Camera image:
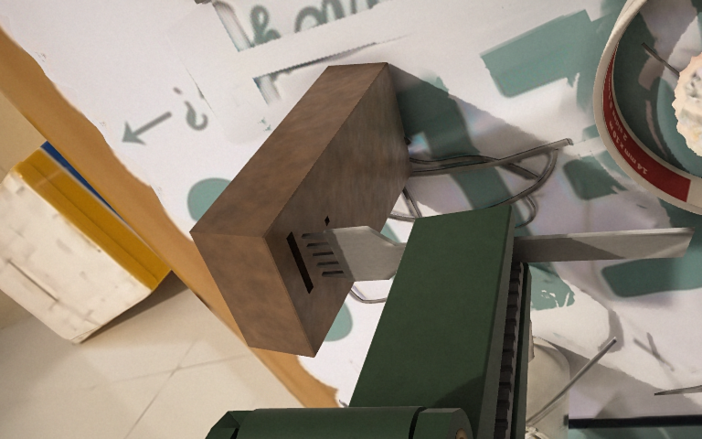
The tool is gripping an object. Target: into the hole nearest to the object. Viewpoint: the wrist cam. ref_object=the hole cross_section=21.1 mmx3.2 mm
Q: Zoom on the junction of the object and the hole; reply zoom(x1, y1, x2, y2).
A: zoom(280, 170, 460, 350)
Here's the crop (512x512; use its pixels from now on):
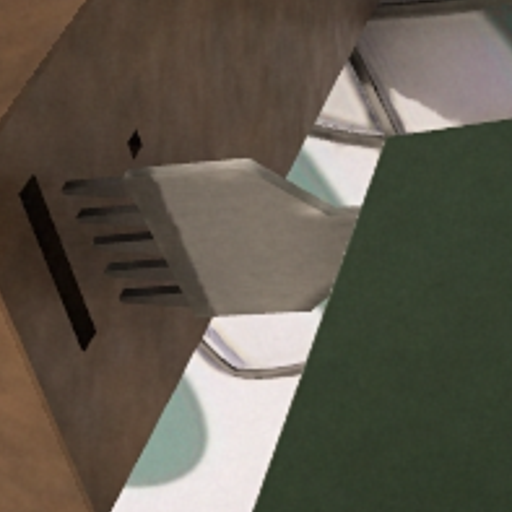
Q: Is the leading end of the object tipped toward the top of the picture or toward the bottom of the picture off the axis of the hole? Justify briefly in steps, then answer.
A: Leading end at [91, 243]
20 mm back along its center line: [270, 237]
If it were straight, that would be at [277, 260]
The difference has a component of 21.8 px toward the top of the picture
At about 10.8 px/mm, that's 21.8 / 10.8 = 2.0 mm
Its tail end leans asin(2.0 / 20) = 6° that way, so its leading end points toward the bottom of the picture
Answer: down
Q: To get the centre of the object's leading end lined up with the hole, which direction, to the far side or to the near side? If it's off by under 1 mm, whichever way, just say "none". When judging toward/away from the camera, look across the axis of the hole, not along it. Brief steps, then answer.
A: Leading end at [91, 243], hole at [59, 266]
Gap along the axis ≈ 1.5 mm
Pushed straight in, it lands at [78, 242]
Its miss has a component of 16.6 px to the far side
Scale that way ≈ 5.17 px/mm
Offset = 16.6 / 5.17 = 3.2 mm
Answer: near side
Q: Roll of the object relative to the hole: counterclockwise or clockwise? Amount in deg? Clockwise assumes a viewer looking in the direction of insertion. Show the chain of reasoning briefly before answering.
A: Across its leading end, its midline runs from [57, 185] to [123, 299]
Matched to the hole, that would run from [59, 182] to [122, 301]
So it's rolled about 3° counterclockwise
Answer: counterclockwise, 3 degrees
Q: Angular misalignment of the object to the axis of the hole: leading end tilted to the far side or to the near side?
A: far side
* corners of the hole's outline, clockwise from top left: [33, 172], [96, 331], [83, 354], [18, 194]
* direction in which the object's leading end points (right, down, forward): [-0.86, 0.06, 0.51]
